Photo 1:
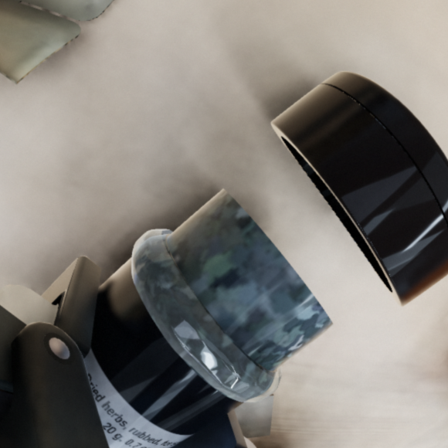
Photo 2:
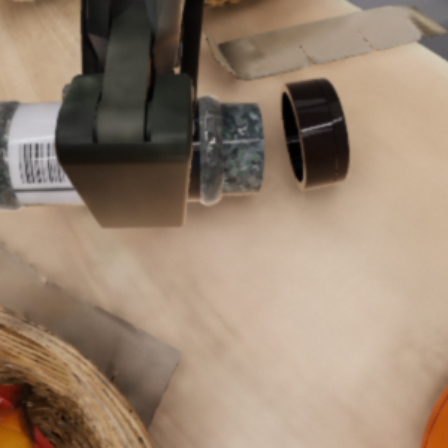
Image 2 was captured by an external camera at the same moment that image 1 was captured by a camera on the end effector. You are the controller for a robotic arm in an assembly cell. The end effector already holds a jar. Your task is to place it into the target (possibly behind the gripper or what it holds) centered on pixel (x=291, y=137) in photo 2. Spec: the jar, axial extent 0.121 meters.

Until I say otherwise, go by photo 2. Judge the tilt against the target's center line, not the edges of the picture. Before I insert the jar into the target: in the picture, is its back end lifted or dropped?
Lifted

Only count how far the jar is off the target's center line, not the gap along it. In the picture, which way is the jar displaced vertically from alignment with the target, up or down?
Down

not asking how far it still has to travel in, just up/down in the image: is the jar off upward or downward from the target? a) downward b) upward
a

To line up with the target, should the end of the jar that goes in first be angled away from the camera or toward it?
toward

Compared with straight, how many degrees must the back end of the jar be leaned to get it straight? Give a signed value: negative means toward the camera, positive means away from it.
+7°

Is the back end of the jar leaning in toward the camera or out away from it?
toward
